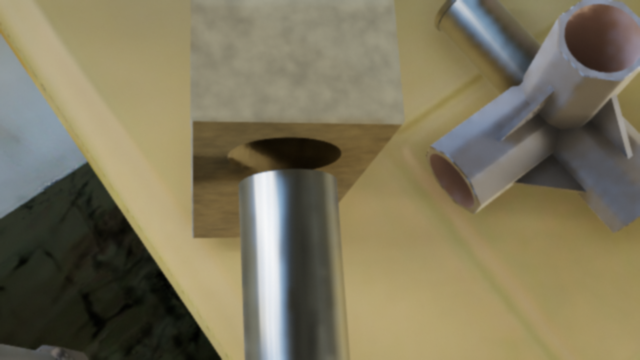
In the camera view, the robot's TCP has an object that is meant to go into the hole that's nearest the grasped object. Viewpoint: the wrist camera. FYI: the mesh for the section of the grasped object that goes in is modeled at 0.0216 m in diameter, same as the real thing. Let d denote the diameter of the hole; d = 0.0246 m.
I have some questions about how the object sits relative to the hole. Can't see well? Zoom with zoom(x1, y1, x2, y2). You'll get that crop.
zoom(140, 50, 450, 360)
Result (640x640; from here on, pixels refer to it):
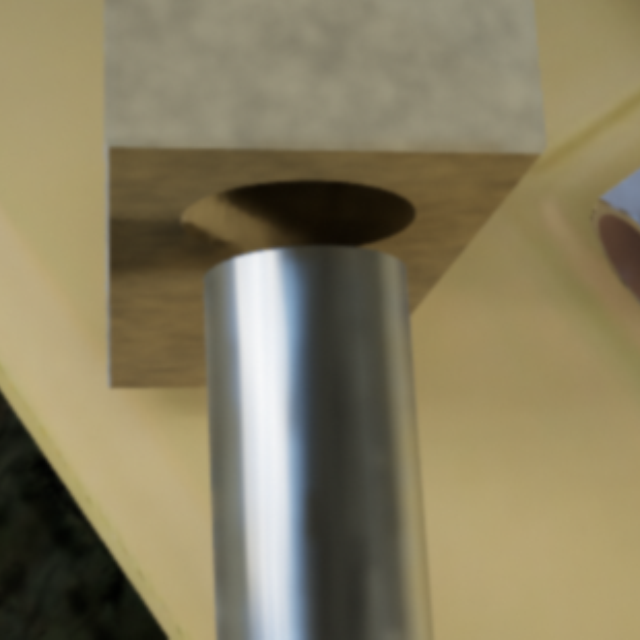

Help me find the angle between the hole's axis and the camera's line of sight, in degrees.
72

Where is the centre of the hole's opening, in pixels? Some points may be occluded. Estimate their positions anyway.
(298, 219)

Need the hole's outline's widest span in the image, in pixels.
235

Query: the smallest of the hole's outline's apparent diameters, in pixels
72

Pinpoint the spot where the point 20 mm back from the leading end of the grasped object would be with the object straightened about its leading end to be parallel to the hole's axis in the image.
(312, 460)

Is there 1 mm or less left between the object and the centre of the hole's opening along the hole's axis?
No

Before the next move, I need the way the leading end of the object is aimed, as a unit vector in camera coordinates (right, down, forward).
[-0.07, -0.96, 0.27]

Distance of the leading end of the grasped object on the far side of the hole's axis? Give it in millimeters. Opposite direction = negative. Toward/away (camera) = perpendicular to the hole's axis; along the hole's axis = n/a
+4

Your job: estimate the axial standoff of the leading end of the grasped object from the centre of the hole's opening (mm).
5

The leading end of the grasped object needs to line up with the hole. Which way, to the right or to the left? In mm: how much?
0 mm

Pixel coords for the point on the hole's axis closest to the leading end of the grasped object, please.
(300, 263)

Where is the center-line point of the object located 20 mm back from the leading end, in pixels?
(315, 459)

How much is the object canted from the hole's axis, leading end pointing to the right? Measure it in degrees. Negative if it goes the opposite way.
-1

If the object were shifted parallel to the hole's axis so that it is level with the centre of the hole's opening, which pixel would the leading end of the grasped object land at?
(303, 230)
